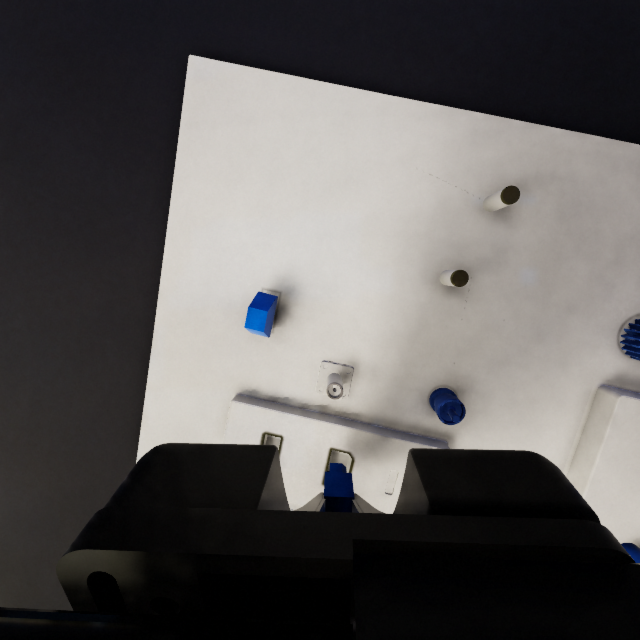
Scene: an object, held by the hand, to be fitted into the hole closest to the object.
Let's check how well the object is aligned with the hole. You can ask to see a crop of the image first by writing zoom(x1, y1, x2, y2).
zoom(290, 420, 420, 550)
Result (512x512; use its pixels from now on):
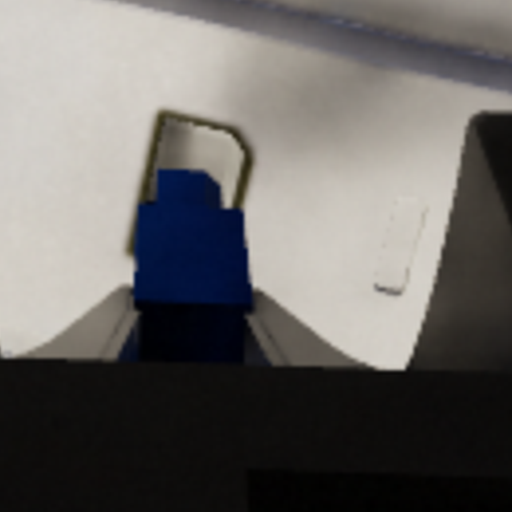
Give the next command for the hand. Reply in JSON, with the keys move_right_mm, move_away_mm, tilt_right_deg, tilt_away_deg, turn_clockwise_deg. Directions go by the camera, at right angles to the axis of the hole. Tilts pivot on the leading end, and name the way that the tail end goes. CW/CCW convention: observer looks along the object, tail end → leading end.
{"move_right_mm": 0.3, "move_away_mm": 4.7, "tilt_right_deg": -1, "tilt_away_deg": 0, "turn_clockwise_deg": 11}
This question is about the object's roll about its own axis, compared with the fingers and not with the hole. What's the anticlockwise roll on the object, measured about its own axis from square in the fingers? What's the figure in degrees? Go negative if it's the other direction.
0
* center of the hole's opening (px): [191, 195]
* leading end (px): [188, 232]
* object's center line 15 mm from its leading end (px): [190, 319]
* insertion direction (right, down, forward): [0.06, -0.15, 0.99]
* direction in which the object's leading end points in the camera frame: [0.04, -0.16, 0.99]
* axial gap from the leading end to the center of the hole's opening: 14.6 mm
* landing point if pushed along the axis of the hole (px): [189, 162]
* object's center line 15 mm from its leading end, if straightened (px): [187, 318]
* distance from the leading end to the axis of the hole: 4.7 mm
